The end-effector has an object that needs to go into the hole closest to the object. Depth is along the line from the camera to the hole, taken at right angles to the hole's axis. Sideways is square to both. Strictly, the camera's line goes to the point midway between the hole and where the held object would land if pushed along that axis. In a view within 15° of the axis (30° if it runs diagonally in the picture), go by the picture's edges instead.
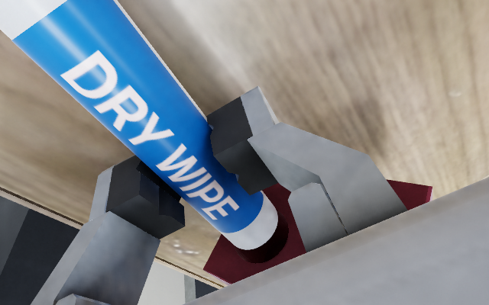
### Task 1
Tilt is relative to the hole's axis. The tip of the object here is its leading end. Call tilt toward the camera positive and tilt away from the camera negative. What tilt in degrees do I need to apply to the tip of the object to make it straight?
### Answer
-4°
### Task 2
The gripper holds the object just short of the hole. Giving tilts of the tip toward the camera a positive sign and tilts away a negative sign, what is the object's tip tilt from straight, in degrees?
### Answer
+4°
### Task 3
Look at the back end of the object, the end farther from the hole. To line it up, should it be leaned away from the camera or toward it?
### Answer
Toward it
